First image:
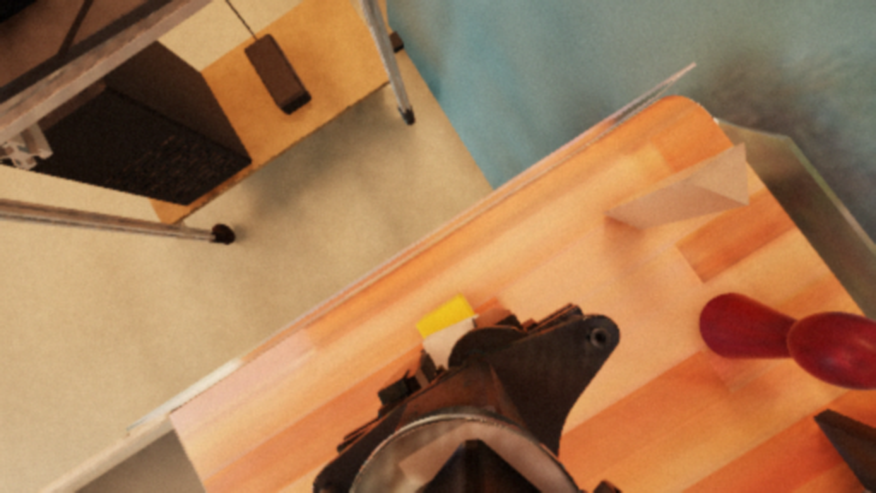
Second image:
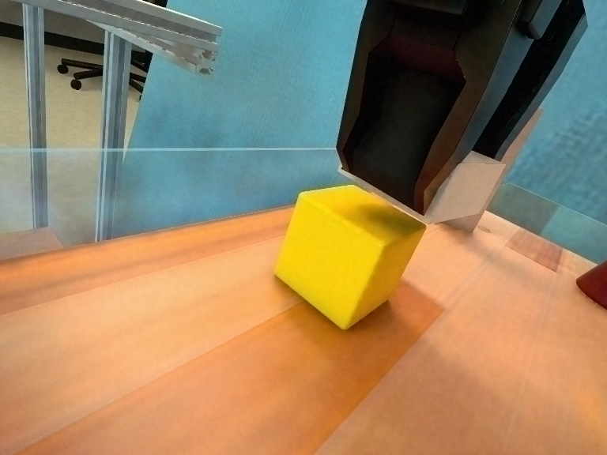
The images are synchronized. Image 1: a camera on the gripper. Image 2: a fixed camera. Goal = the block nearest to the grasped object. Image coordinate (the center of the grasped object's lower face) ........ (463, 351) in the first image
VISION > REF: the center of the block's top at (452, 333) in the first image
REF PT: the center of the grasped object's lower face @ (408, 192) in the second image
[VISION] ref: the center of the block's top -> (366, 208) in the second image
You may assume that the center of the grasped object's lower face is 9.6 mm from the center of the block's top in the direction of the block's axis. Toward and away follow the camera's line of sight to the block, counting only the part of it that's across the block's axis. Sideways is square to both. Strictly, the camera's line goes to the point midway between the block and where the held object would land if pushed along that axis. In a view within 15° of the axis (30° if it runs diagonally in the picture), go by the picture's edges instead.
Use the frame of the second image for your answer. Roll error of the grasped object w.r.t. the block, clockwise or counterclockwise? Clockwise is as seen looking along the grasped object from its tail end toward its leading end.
clockwise

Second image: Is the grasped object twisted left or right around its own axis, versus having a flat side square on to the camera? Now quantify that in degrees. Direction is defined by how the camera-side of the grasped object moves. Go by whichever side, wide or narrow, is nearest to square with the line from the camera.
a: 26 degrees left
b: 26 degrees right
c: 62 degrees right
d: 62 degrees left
a

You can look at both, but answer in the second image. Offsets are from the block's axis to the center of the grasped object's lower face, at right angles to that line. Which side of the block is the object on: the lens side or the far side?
the lens side

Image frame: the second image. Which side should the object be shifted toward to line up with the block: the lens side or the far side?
the far side
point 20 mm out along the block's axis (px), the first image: (451, 342)
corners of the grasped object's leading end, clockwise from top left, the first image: (426, 336), (477, 313), (502, 367), (449, 390)
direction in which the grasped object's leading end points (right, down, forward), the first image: [0.10, 0.08, 0.99]
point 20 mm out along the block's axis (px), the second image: (394, 143)
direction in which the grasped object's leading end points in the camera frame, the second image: [-0.27, 0.86, 0.43]
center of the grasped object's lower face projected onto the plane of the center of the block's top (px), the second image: (394, 223)
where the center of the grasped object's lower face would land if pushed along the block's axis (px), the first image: (463, 347)
